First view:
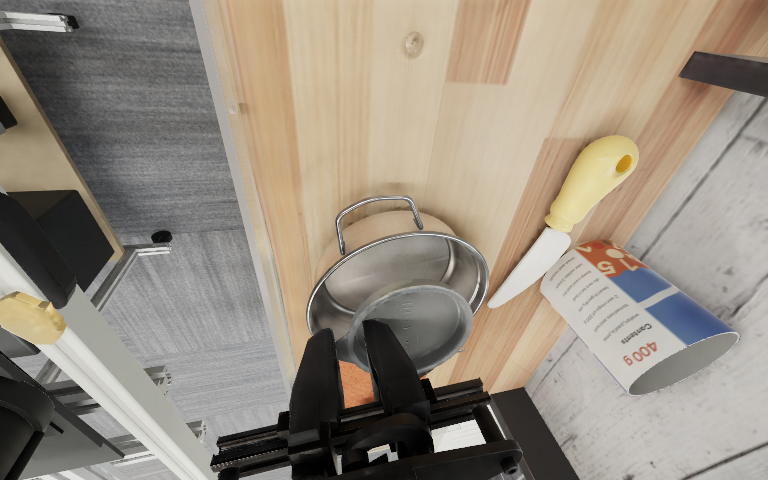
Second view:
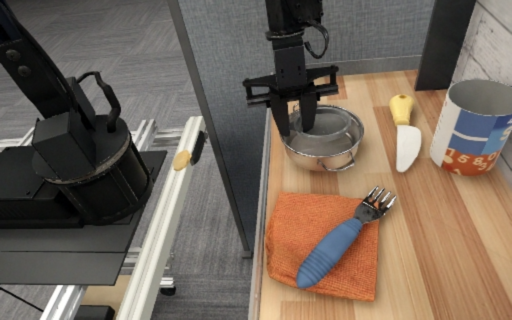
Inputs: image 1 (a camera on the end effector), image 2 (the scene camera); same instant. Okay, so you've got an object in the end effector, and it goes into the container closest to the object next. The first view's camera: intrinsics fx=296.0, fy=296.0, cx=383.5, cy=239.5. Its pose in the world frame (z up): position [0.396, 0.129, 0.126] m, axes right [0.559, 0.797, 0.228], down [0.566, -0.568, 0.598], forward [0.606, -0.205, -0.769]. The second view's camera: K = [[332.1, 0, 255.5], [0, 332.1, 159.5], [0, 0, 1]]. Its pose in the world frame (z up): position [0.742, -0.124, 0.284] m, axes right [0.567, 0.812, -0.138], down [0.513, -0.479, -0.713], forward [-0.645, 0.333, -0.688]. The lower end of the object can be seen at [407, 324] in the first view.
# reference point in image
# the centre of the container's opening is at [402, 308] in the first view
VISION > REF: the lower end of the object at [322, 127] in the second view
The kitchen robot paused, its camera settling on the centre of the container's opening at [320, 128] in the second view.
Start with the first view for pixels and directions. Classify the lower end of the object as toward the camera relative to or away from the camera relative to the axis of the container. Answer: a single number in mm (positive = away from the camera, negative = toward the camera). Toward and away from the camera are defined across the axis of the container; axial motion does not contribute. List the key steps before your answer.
The first view: leading end at [407, 324], container at [402, 308]
The second view: leading end at [322, 127], container at [320, 128]
Let g be the gap along the axis, d the offset away from the first view's camera, and s the offset to the right in the first view
s ≈ -0.3 mm
In the first view it looks 8.1 mm out along the axis: 0.8 g + 0.6 d = 8.1
In the second view it looks 1.4 mm out along the axis: 0.77 g - 0.59 d + 0.24 s = 1.4
Solving: g = 6.1 mm, d = 5.4 mm
Answer: 5.4

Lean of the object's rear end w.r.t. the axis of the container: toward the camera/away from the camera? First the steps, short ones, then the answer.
Leading end at [407, 324]
10 mm back along its center line: [413, 339]
If it were straight, that would be at [413, 341]
The difference has a component of 1.2 px toward the camera
At about 1.11 px/mm, that's 1.2 / 1.11 = 1.1 mm
Its rear end leans asin(1.1 / 10) = 6° that way, so its leading end points away from the camera
Answer: toward
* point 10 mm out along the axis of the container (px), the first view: [408, 324]
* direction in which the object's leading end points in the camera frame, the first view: [-0.20, -0.52, 0.83]
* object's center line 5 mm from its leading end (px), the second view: [322, 123]
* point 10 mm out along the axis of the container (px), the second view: [320, 121]
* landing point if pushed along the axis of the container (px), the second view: [322, 131]
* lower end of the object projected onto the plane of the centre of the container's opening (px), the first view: [404, 315]
